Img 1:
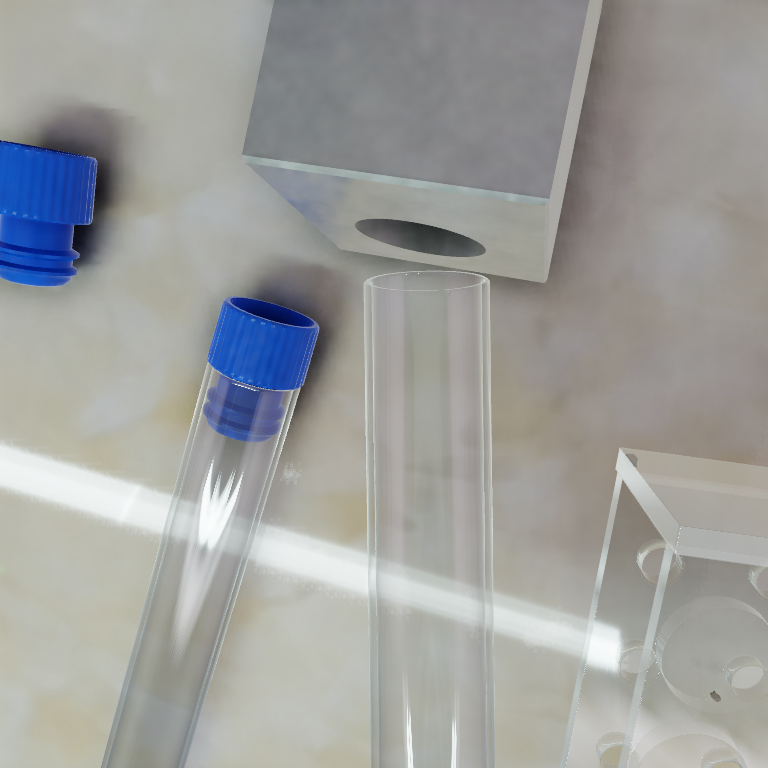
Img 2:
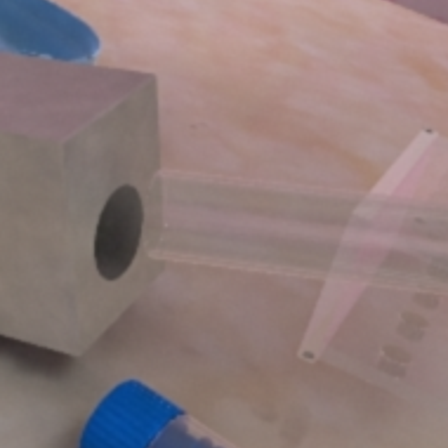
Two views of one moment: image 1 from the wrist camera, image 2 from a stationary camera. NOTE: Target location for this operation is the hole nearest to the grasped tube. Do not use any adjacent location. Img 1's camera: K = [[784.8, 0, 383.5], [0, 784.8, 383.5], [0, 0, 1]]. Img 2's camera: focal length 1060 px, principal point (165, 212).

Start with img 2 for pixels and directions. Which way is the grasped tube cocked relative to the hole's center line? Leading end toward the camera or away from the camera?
toward

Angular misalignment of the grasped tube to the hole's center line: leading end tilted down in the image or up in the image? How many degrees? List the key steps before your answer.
Leading end at (155, 213)
30 mm back along its center line: (332, 234)
If it were straight, that would be at (322, 248)
The difference has a component of 16.1 px up in the image
At about 6.22 px/mm, that's 16.1 / 6.22 = 2.6 mm
Its back end leans asin(2.6 / 30) = 5° that way, so its leading end points down in the image
Answer: 5 deg down

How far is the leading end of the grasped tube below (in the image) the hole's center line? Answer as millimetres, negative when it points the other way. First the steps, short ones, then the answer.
Leading end at (155, 213), hole at (119, 232)
Gap along the axis ≈ 5.8 mm
Pushed straight in, it lands at (125, 206)
Its miss has a component of 26.7 px up in the image
Scale that way ≈ 5.8 px/mm
Offset = 26.7 / 5.8 = 4.6 mm
Answer: -4.6

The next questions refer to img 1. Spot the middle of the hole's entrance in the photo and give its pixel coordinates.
(420, 239)

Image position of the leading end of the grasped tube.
(426, 281)

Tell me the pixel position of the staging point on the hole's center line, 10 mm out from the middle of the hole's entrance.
(404, 316)

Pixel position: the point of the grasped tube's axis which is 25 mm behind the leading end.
(429, 488)

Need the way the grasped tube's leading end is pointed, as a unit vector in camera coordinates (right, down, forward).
[-0.01, -1.00, 0.03]

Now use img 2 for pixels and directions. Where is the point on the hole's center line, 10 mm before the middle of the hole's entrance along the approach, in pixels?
(171, 244)

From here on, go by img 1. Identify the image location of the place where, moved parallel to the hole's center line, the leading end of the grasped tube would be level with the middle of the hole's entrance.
(435, 234)

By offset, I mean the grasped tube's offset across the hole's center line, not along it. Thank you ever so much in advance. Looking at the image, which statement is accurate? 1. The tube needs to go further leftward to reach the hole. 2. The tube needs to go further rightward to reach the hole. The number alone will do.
1

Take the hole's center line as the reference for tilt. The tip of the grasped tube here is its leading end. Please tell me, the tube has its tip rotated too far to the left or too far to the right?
Too far to the left.
